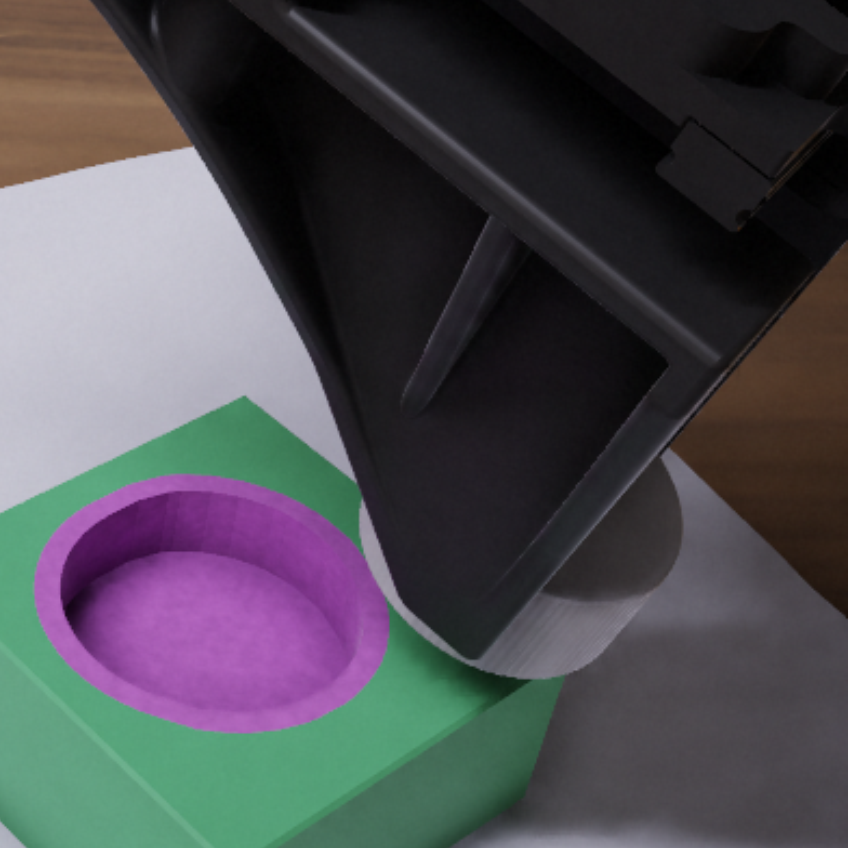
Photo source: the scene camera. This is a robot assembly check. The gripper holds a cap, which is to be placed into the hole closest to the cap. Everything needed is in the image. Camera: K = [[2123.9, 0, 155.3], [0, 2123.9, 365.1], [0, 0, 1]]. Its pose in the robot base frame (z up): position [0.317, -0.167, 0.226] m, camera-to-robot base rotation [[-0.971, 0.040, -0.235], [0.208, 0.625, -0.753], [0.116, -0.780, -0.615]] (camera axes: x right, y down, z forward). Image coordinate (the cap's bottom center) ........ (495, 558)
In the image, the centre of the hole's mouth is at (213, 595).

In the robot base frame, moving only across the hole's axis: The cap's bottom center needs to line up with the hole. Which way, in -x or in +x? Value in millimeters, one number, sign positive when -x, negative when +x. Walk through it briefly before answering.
Move right ≈ -34.4 mm, along [-0.90, 0.43, 0.00]
Move away from the camera ≈ -10.1 mm, along [-0.43, -0.90, 0.00]
x: -34.4 × -0.9 + -10.1 × -0.43 = 35.3 mm
=> -35.3
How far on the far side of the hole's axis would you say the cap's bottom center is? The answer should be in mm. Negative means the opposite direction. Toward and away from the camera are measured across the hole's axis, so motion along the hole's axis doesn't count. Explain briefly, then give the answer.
Bottom at (495, 558), hole at (213, 595)
Gap along the axis ≈ 9.2 mm
Pushed straight in, it lands at (480, 608)
Its miss has a component of 52.7 px away from the camera
Scale that way ≈ 5.21 px/mm
Offset = 52.7 / 5.21 = 10.1 mm
=> +10.1
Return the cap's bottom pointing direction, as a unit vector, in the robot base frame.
[0.16, -0.22, -0.96]
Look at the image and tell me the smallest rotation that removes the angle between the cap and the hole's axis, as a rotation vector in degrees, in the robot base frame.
[13, 9, 0]
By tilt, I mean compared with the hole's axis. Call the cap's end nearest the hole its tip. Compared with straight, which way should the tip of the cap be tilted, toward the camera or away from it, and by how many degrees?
Toward the camera, 8°
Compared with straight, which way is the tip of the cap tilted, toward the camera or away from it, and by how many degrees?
Away from the camera, 8°
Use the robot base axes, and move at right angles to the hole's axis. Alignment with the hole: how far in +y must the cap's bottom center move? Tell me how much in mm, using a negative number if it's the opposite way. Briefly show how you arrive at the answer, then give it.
Move right ≈ -34.4 mm, along [-0.90, 0.43, 0.00]
Move away from the camera ≈ -10.1 mm, along [-0.43, -0.90, 0.00]
y: -34.4 × 0.43 + -10.1 × -0.9 = -5.7 mm
=> -5.7
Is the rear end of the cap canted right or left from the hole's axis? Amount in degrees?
Right, 14°
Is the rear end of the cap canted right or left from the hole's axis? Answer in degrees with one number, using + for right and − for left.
+14
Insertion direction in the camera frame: [-0.12, 0.78, 0.62]
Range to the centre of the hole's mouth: 28.0 cm
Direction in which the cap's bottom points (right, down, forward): [-0.31, 0.62, 0.72]
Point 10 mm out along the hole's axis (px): (223, 539)
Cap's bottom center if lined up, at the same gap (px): (222, 544)
